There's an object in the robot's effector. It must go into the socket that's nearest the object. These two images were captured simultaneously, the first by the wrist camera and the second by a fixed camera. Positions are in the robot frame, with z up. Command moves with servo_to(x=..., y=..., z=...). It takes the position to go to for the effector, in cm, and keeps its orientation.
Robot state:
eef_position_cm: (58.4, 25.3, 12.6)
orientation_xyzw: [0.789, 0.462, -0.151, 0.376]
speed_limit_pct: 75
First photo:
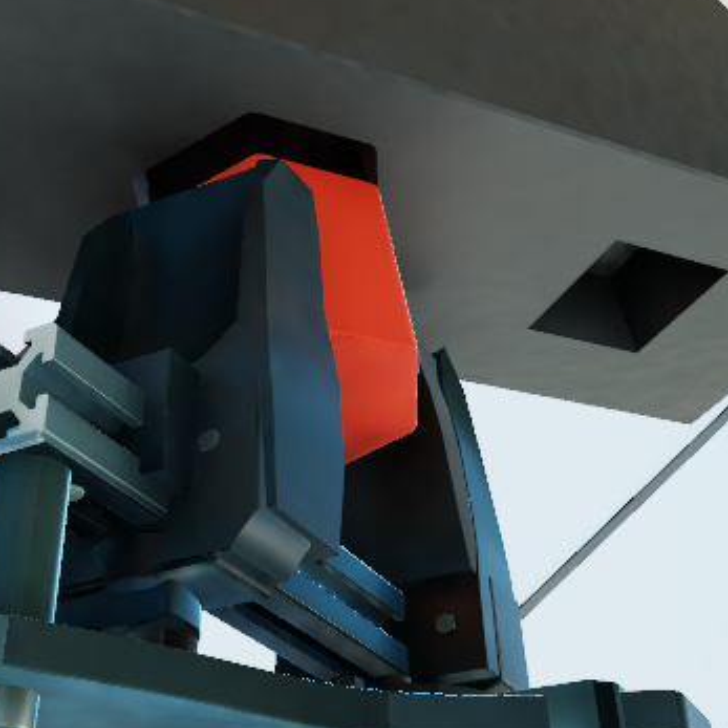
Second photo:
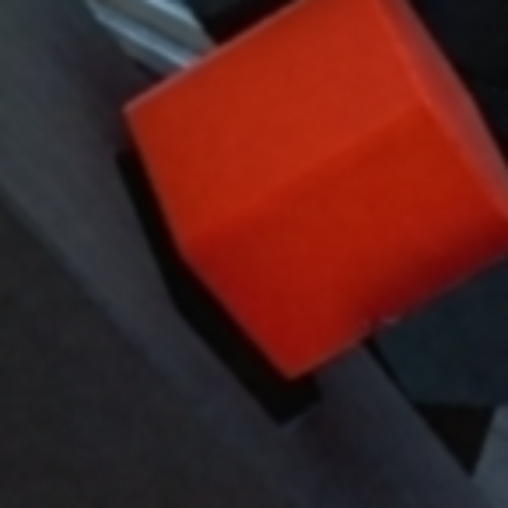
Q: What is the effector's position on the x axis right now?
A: 58.4

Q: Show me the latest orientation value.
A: [0.789, 0.462, -0.151, 0.376]
